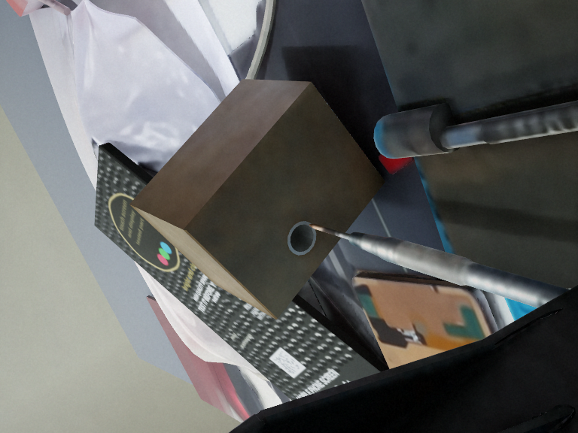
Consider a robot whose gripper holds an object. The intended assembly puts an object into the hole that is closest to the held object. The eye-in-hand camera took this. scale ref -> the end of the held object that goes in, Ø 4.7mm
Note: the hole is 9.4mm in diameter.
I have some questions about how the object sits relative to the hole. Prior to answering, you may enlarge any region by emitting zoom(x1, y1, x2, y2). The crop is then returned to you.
zoom(240, 150, 360, 270)
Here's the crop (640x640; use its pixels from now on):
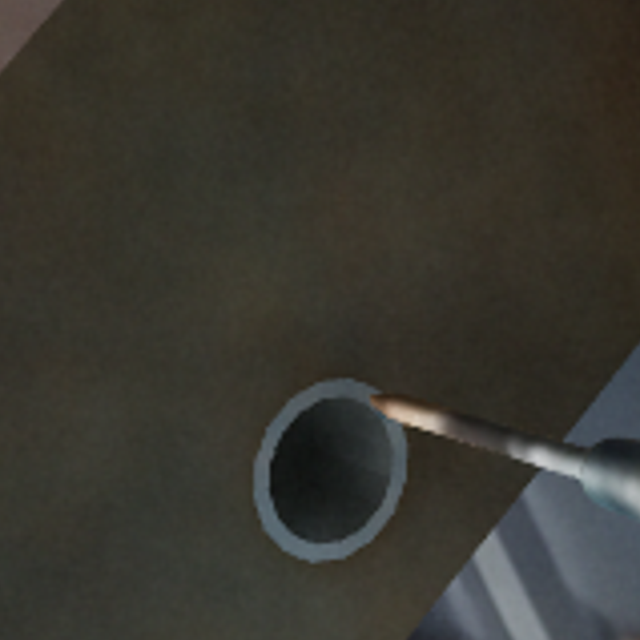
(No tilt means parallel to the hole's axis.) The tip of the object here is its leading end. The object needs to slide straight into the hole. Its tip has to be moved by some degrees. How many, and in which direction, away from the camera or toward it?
3 degrees, toward the camera.
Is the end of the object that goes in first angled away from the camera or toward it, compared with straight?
away
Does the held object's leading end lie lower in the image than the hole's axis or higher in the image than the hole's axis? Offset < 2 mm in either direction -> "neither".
higher
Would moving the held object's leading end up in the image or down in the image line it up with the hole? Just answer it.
down
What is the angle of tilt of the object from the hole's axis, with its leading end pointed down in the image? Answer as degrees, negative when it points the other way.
1
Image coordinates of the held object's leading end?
(372, 398)
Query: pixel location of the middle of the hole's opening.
(331, 470)
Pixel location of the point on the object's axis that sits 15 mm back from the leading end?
(509, 440)
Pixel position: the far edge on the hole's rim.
(388, 490)
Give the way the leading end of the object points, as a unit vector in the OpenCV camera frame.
[-0.52, -0.15, 0.84]
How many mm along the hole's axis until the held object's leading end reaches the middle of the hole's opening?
2.0 mm
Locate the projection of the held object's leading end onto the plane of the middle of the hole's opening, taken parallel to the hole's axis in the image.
(353, 392)
